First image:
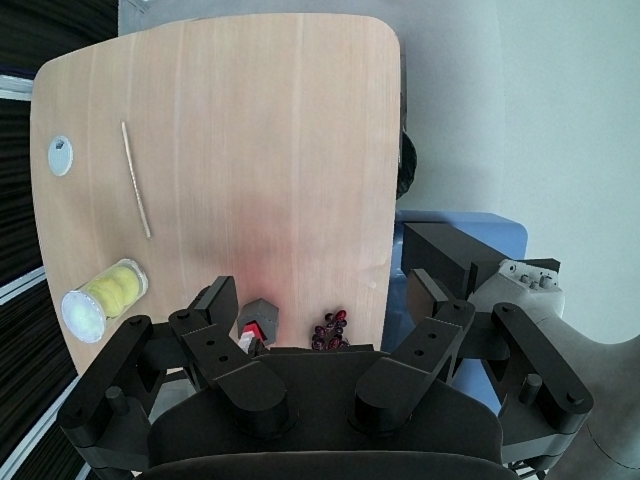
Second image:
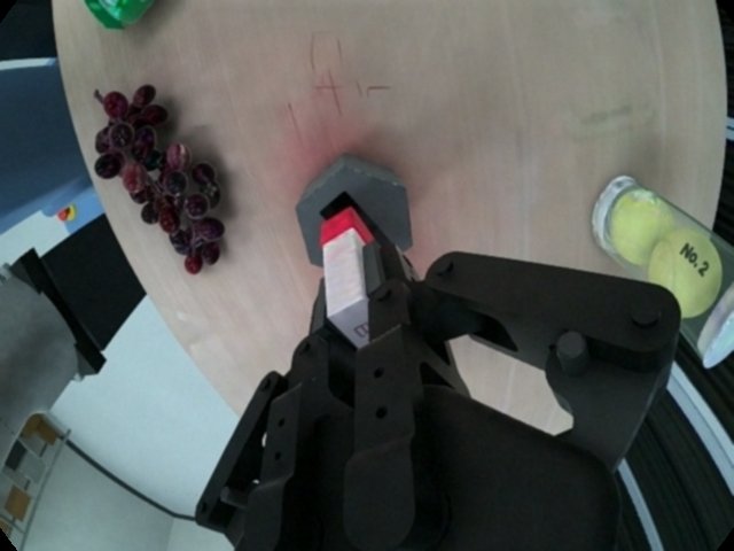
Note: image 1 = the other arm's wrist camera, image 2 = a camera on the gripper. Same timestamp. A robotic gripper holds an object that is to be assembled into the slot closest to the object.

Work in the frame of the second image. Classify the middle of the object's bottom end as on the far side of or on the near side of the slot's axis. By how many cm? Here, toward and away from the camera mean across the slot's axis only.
Far side, 0.30 cm
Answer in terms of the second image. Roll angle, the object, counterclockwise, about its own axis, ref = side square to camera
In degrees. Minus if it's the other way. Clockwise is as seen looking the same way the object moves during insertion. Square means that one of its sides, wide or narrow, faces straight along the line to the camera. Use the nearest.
24.3
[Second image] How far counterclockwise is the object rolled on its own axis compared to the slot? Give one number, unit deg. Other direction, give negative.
-8.1
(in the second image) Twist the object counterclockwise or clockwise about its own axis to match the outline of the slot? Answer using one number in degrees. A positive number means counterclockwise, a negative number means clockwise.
8.1
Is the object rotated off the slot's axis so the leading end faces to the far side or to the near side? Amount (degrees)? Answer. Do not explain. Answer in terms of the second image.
Near side, 3.5 degrees
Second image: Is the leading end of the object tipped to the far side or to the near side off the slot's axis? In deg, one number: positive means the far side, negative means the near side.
-3.5
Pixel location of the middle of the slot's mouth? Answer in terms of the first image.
[256, 331]
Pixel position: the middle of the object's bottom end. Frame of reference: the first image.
[255, 335]
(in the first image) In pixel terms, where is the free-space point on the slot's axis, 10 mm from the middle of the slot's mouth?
[255, 335]
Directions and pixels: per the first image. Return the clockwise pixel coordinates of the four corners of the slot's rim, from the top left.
[244, 323], [255, 319], [268, 339], [257, 343]
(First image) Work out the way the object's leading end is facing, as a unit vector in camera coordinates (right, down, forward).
[0.00, -0.20, 0.98]
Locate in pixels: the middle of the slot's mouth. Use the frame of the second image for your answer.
[355, 227]
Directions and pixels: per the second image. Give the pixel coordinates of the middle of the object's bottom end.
[357, 243]
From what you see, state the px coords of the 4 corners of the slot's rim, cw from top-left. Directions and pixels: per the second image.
[318, 212], [344, 189], [391, 242], [365, 261]
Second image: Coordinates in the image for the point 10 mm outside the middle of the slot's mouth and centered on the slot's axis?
[356, 234]
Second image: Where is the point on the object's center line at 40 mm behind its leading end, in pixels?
[364, 292]
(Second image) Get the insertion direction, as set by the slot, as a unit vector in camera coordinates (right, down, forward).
[-0.06, -0.51, 0.86]
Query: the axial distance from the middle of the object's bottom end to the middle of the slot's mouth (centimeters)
1.47 cm
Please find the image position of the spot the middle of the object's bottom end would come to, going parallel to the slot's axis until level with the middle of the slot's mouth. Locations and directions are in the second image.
[356, 232]
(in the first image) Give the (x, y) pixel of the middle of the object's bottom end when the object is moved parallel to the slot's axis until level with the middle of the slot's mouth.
[256, 330]
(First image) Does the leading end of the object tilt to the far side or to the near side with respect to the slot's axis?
Far side
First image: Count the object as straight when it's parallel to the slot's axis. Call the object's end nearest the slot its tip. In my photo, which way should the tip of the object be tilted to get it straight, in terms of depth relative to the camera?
Toward the camera
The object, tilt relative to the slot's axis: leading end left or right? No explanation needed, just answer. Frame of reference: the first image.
Right
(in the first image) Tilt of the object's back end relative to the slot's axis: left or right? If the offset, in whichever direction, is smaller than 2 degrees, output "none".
Left
